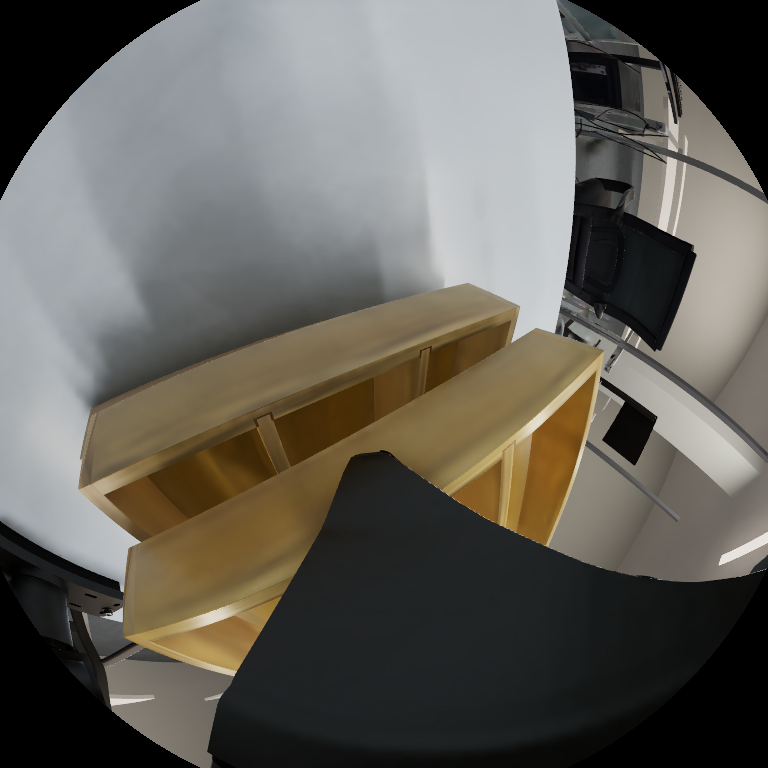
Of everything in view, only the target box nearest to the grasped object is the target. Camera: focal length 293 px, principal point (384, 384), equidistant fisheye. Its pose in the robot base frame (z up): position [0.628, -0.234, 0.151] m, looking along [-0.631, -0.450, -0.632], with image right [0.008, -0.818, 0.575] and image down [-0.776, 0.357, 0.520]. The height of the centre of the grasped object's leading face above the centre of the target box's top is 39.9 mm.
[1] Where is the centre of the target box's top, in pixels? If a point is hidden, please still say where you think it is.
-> (366, 524)

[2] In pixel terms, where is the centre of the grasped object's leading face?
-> (414, 567)

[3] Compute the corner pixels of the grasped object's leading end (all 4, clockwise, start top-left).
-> (127, 547), (536, 327), (511, 547), (345, 657)

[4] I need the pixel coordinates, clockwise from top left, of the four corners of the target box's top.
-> (76, 489), (521, 305), (449, 517), (283, 617)

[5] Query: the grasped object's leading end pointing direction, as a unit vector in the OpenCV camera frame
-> [-0.48, -0.36, 0.80]

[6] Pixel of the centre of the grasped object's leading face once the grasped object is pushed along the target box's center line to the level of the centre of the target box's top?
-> (379, 524)

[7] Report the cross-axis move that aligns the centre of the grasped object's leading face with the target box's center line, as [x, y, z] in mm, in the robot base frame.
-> [14.5, 10.3, 0.0]

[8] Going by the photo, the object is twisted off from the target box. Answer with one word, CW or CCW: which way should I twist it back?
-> CW

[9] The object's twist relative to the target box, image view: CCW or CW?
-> CCW

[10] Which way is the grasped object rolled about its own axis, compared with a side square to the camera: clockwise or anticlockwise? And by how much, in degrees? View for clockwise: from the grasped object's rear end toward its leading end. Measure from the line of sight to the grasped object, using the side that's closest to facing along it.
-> 4.5 deg clockwise

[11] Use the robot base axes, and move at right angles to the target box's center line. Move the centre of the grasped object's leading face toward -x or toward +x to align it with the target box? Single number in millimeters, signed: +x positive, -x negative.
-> 14

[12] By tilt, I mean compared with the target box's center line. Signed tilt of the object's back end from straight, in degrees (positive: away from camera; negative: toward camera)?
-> -14.4°

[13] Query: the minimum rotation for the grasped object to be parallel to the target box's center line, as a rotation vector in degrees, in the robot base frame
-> [6, -13, 0]

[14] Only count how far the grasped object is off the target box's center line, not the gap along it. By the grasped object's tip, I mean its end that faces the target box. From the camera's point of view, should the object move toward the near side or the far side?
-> Toward the near side.

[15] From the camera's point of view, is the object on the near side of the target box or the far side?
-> The far side.

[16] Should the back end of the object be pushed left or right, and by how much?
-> Right, 2.4°
